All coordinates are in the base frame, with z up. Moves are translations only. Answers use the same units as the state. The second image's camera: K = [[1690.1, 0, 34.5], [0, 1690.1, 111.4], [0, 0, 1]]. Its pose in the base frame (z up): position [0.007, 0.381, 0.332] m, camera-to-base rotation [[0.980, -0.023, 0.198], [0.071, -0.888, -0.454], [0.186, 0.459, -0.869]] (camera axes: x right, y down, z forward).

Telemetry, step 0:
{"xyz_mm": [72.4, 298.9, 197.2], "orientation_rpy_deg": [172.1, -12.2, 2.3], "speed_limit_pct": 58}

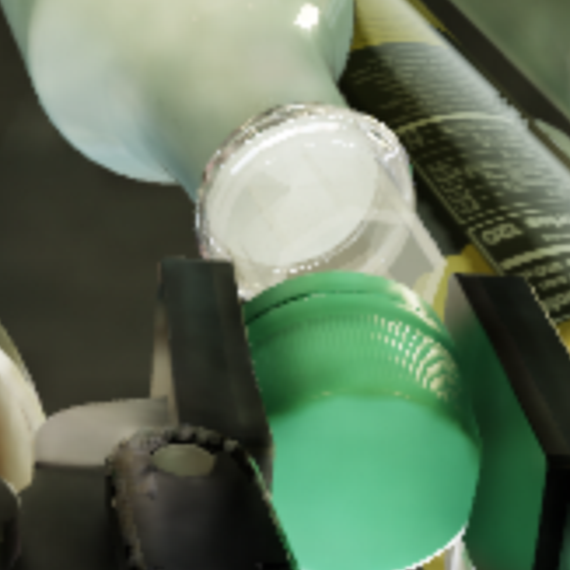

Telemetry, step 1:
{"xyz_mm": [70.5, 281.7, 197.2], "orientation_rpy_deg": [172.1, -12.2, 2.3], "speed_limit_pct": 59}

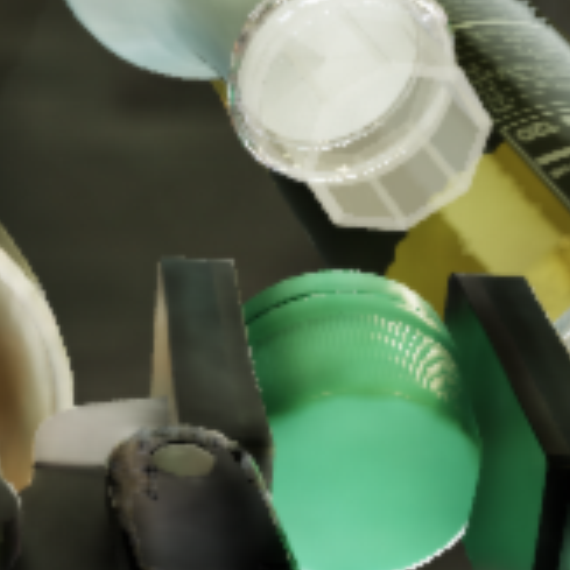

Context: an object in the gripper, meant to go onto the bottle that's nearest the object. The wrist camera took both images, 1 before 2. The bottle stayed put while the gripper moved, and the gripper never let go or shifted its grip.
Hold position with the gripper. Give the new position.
[70.5, 281.7, 197.2]

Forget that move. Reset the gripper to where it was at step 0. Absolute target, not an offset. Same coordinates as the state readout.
[72.4, 298.9, 197.2]
